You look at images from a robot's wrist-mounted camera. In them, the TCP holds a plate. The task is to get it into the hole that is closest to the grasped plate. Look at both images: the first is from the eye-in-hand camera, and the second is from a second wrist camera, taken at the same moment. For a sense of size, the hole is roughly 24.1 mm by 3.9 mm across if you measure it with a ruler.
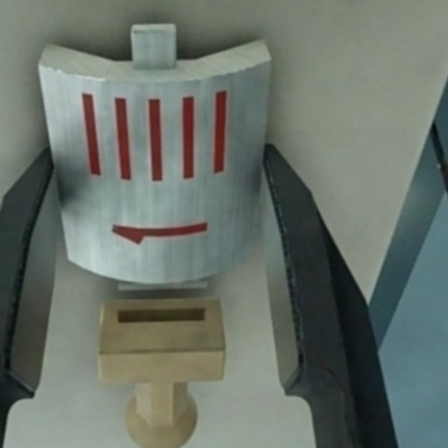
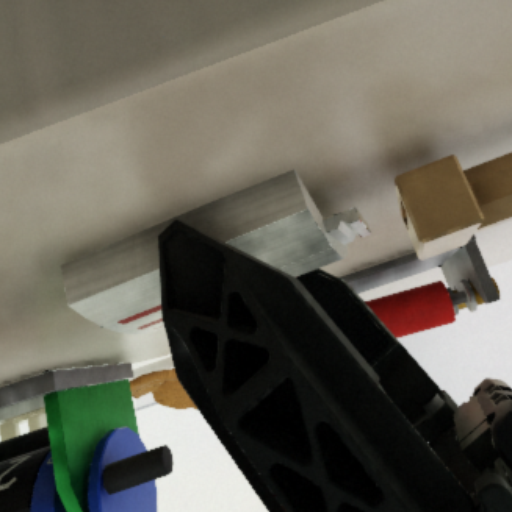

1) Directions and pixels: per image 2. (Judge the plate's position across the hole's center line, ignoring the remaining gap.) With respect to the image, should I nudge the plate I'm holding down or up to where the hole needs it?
down
